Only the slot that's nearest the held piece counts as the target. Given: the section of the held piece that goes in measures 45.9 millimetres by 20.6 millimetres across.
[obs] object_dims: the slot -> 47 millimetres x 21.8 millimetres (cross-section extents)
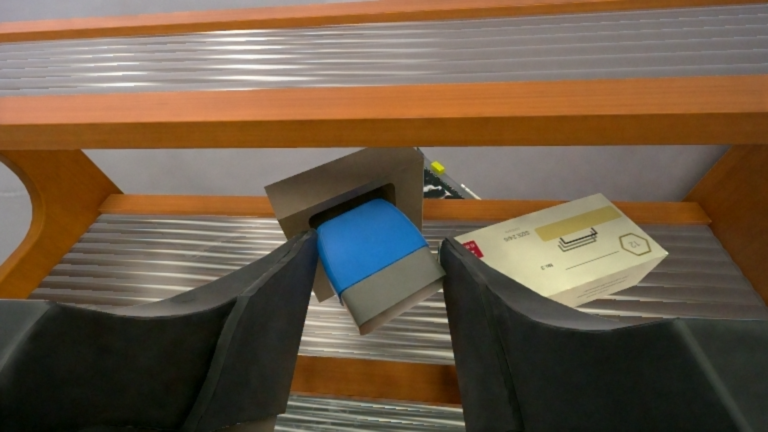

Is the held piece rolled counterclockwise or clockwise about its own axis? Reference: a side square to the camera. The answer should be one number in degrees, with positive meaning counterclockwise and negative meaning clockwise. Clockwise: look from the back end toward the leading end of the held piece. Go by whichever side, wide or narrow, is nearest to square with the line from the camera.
-12

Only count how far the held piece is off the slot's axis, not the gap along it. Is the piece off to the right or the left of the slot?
It's off to the left.

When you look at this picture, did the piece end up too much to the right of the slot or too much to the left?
left

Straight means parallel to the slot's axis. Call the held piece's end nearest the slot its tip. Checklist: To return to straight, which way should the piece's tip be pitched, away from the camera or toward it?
The tip should be pitched 9° away from the camera.

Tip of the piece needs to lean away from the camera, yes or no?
Yes

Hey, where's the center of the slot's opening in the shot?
(355, 213)

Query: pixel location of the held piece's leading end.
(350, 219)

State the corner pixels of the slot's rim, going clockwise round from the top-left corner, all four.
(306, 217), (394, 180), (396, 209), (317, 245)

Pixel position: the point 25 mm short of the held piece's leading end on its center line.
(374, 258)

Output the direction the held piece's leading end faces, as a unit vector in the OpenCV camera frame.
[-0.51, -0.72, 0.48]

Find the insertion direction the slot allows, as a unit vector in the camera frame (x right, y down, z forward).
[-0.47, -0.64, 0.61]

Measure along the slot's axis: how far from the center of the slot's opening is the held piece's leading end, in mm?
1.8 mm

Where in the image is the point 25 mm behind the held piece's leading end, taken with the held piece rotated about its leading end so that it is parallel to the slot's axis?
(372, 254)

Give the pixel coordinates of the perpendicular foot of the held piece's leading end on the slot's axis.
(356, 215)

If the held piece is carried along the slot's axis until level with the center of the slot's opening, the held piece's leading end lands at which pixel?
(348, 217)

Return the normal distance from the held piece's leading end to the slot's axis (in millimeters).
3.9
